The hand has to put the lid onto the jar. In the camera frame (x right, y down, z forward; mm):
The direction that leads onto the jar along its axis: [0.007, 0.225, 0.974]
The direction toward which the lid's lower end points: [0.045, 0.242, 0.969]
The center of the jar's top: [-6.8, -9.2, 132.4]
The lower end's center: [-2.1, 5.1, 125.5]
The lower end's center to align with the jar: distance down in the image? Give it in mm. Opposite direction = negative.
-15.4
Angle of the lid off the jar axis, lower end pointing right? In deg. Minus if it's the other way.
2
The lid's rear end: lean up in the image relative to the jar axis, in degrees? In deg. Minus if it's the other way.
1
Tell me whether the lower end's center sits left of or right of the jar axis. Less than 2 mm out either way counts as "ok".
Right
